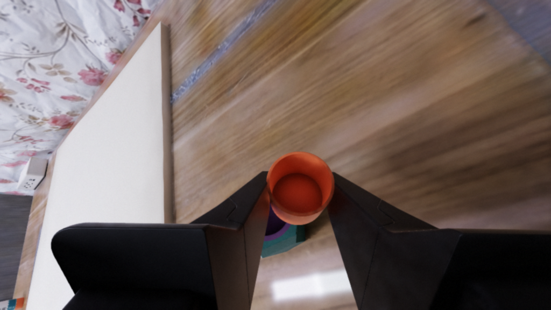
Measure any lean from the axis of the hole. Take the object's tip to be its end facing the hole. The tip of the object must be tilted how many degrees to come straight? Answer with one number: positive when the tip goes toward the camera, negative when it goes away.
+9.1°
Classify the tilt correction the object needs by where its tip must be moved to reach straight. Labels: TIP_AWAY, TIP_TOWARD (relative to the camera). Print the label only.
TIP_TOWARD
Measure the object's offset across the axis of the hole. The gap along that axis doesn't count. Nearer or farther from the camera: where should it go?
farther
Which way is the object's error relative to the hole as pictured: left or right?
Right
